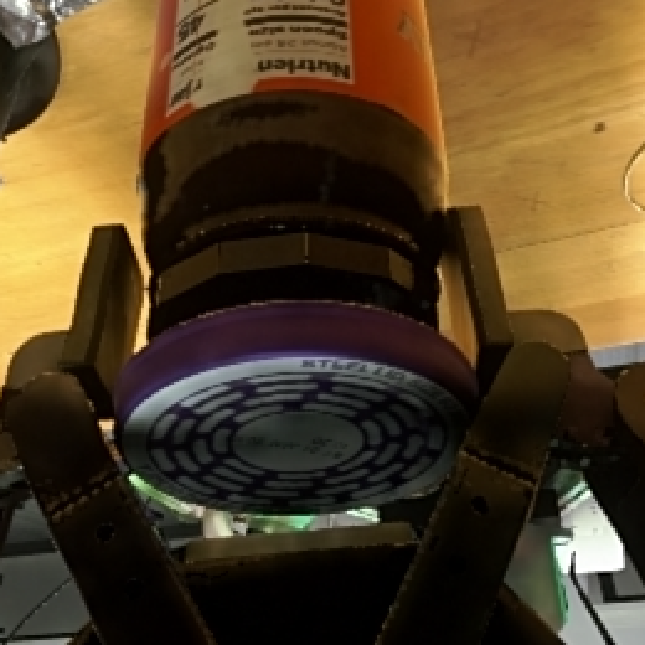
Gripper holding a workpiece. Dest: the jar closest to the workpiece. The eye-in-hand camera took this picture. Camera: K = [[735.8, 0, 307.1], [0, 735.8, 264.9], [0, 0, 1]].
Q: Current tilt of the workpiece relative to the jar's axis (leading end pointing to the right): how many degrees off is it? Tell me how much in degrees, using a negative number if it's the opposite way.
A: -1

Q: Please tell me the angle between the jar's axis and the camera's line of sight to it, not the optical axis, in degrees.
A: 64

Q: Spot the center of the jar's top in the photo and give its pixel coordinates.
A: (294, 342)

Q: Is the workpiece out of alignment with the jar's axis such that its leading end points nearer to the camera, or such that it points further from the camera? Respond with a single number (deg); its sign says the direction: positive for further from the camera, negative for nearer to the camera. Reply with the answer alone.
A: 8

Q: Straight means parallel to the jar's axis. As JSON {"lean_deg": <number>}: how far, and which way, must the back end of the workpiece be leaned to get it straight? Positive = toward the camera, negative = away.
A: {"lean_deg": -8}

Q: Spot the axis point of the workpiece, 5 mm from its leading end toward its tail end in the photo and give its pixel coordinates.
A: (297, 430)

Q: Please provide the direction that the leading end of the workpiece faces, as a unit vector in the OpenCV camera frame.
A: [-0.04, -0.77, 0.64]

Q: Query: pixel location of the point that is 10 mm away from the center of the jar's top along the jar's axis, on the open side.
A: (295, 388)

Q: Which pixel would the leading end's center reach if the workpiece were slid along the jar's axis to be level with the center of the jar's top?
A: (295, 329)

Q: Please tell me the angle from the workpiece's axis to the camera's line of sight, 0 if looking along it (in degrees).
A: 61

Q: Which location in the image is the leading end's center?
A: (296, 406)

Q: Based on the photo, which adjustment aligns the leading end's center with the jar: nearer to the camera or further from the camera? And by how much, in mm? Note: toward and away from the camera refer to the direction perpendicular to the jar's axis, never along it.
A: 6 mm further

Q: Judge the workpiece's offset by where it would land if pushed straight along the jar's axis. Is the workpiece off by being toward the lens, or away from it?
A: Toward the lens, 6 mm.

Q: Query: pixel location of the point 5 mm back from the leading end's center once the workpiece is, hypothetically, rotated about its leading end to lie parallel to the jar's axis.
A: (297, 431)

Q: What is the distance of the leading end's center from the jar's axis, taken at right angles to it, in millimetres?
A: 6
